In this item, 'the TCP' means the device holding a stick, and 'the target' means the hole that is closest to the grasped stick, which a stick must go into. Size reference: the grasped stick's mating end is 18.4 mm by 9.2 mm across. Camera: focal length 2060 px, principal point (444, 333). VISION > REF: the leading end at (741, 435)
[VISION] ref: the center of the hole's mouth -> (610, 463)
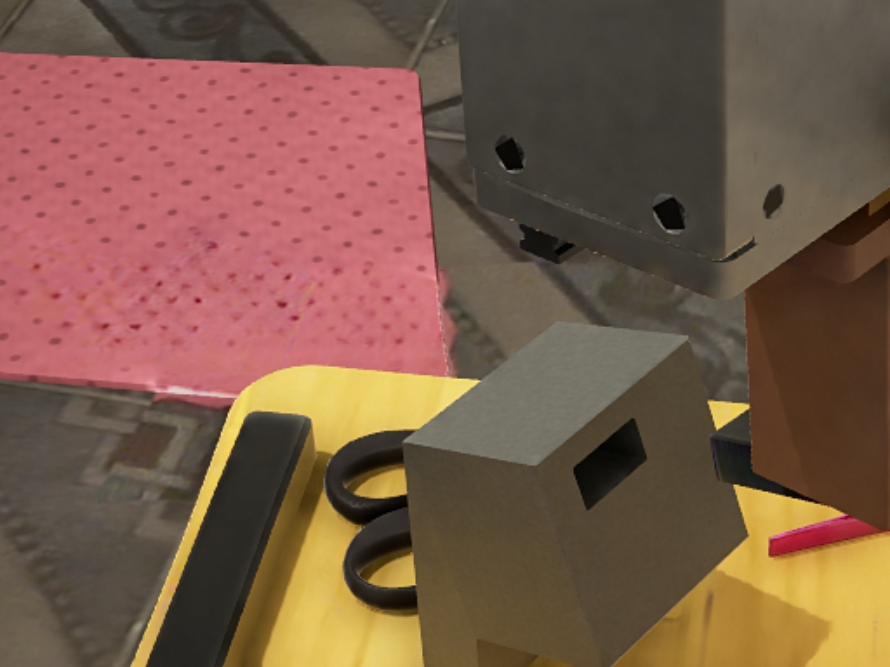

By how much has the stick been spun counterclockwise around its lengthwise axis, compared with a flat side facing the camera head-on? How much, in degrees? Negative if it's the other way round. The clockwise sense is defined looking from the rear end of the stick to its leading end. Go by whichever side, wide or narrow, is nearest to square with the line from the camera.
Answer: +33

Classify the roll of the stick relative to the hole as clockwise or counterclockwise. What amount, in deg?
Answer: Clockwise, 7°

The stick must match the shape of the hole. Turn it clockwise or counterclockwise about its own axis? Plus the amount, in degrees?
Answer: Counterclockwise, 7°

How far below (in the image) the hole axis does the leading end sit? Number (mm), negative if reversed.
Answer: -9

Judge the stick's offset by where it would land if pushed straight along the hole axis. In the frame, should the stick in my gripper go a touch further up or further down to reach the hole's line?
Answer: down

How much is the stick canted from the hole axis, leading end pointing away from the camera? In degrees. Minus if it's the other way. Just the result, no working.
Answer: -2

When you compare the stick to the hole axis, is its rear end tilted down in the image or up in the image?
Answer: Down

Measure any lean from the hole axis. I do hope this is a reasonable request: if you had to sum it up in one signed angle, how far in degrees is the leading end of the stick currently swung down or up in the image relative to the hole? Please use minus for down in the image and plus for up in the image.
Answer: +3°
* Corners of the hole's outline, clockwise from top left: (572, 468), (633, 416), (647, 459), (586, 512)
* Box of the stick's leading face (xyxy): [707, 392, 775, 480]
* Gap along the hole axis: 30 mm
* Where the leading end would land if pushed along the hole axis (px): (617, 416)
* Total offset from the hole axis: 9 mm
